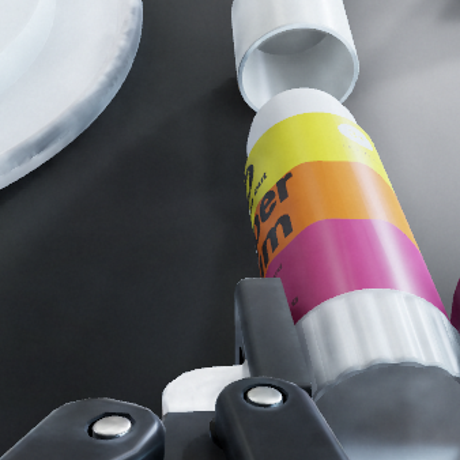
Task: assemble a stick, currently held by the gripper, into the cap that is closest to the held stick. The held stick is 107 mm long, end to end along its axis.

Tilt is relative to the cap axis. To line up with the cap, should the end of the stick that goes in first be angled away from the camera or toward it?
toward

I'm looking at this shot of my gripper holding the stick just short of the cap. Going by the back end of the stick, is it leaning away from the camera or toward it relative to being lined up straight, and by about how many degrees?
Toward the camera, 14°

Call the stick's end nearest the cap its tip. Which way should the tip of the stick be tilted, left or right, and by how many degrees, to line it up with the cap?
Right, 3 degrees

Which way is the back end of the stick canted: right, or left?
It's canted right.

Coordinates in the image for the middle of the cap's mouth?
[298, 75]

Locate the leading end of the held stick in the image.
[299, 134]

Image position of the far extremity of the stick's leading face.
[308, 178]

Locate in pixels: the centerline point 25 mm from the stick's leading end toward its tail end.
[314, 183]

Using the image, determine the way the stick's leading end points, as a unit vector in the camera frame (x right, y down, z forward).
[-0.01, -0.51, 0.86]

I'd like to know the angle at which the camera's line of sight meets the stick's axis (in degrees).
26°

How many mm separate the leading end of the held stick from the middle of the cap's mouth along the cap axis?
22.8 mm

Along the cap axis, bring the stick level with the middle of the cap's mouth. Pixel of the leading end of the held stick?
[290, 77]

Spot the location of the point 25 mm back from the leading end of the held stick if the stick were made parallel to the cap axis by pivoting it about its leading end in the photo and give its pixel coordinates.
[312, 207]
